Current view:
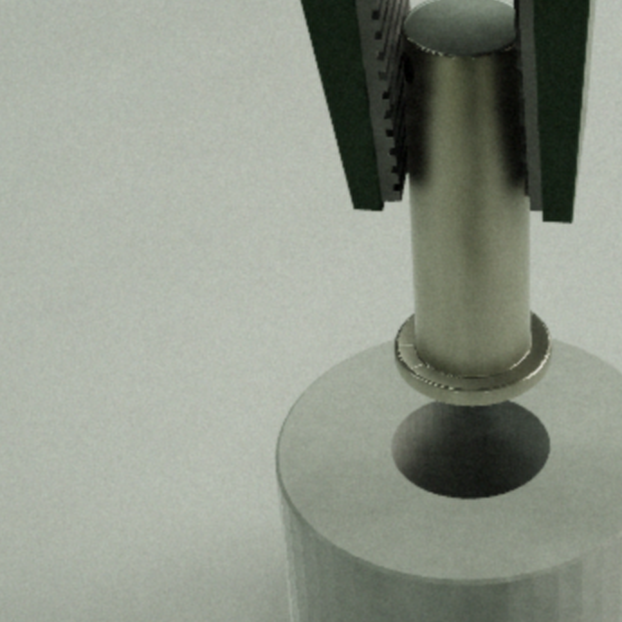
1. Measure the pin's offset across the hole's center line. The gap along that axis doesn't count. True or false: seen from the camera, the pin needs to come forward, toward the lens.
False
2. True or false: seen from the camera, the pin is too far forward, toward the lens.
True
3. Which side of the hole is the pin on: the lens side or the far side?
the lens side
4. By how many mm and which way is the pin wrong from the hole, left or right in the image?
0.8 mm right
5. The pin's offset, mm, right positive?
0.8 mm
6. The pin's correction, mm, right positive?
-0.8 mm
